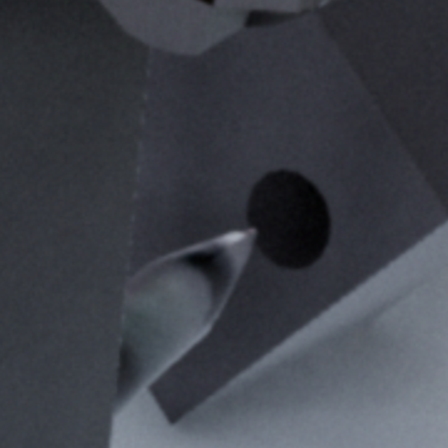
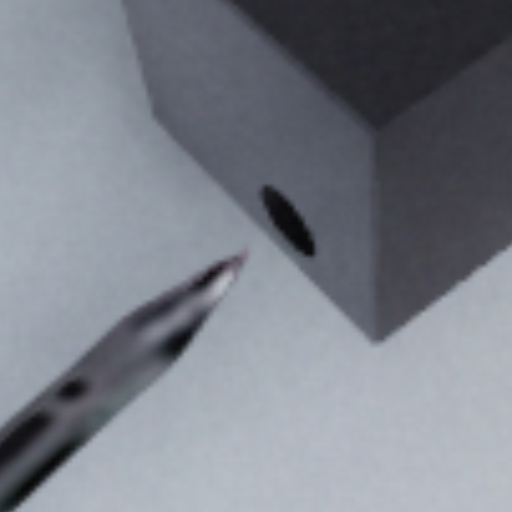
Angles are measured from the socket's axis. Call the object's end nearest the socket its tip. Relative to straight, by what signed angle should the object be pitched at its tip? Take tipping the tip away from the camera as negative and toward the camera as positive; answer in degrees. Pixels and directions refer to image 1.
+3.8°
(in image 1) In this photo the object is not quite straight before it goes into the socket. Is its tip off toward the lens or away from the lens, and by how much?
Away from the lens, 3.8°
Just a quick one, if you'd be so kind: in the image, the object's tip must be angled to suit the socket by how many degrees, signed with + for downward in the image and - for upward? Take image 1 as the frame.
+11.8°
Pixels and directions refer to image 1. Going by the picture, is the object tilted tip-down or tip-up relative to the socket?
tip-up
